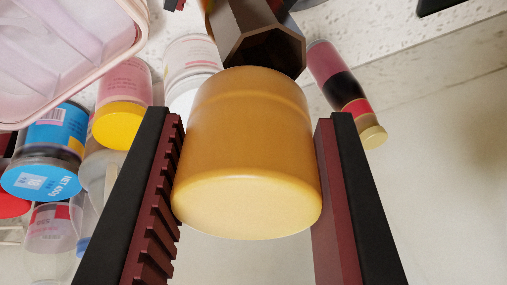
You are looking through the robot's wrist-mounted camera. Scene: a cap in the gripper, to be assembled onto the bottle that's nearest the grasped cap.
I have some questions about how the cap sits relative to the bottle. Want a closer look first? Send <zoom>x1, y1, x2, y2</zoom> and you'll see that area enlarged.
<zoom>120, 0, 400, 280</zoom>
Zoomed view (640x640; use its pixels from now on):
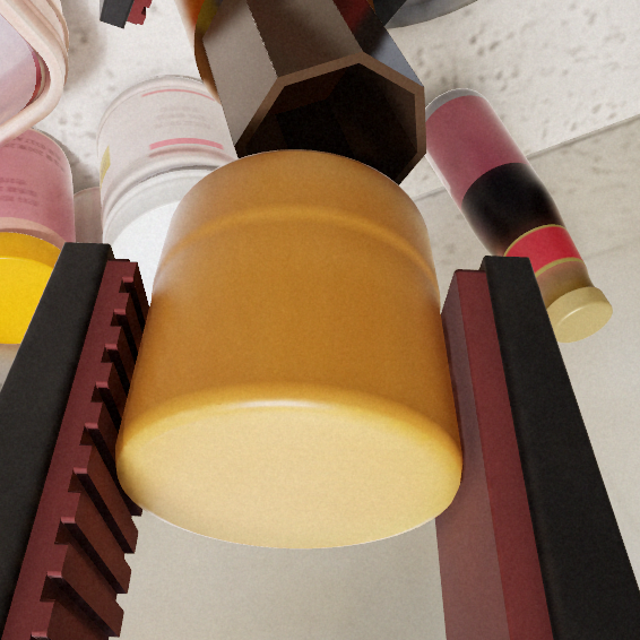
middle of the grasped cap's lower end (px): (298, 255)
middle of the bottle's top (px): (335, 151)
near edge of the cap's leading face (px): (254, 151)
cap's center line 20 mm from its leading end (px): (292, 387)
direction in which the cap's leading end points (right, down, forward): [0.02, -0.78, 0.62]
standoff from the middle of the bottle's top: 15 mm
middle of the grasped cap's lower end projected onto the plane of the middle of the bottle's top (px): (274, 181)
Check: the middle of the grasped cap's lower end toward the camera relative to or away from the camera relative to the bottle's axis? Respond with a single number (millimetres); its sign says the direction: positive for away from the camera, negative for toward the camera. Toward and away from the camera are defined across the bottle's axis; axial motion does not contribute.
1
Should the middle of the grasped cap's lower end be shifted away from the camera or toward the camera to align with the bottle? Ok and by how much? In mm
1 mm toward
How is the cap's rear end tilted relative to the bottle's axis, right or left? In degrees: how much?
15° left
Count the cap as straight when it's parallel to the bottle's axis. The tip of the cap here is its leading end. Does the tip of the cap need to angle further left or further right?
Further left
